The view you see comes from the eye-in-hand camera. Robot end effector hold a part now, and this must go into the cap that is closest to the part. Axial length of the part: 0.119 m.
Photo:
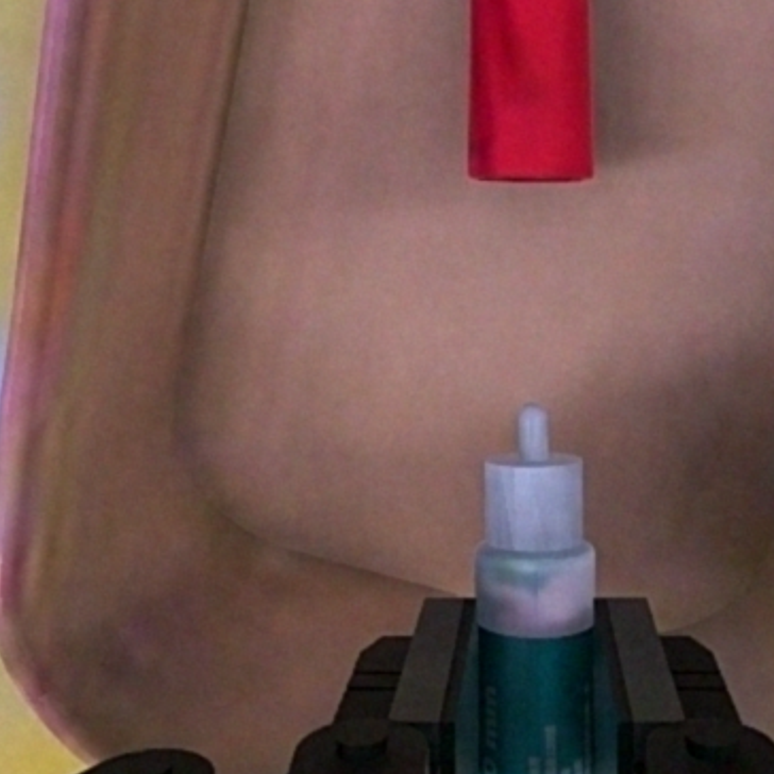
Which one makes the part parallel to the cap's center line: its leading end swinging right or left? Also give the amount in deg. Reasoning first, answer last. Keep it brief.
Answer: Leading end at [532, 402]
30 mm back along its center line: [534, 639]
If it were straight, that would be at [533, 636]
The difference has a component of 1.7 px right
At about 7.89 px/mm, that's 1.7 / 7.89 = 0.2 mm
Its tail end leans asin(0.2 / 30) = 0° that way
=> 0°
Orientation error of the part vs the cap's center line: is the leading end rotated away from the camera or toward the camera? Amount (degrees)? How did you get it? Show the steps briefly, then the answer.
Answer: Leading end at [532, 402]
30 mm back along its center line: [534, 639]
If it were straight, that would be at [533, 636]
The difference has a component of 3.0 px toward the camera
At about 2.7 px/mm, that's 3.0 / 2.7 = 1.1 mm
Its tail end leans asin(1.1 / 30) = 2° that way, so its leading end points away from the camera
=> away, 2°
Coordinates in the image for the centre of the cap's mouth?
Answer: [531, 179]
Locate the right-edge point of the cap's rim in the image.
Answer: [585, 179]
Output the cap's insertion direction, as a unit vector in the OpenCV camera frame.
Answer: [0.00, -1.00, -0.03]
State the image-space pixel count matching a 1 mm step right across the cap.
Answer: 7.9
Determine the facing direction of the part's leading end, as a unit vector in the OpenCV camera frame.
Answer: [-0.01, -1.00, 0.01]
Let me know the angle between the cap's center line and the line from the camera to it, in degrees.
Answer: 87°
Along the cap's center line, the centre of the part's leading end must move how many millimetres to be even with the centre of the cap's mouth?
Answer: 28.2 mm
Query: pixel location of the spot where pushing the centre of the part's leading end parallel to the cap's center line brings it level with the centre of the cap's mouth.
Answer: [532, 178]
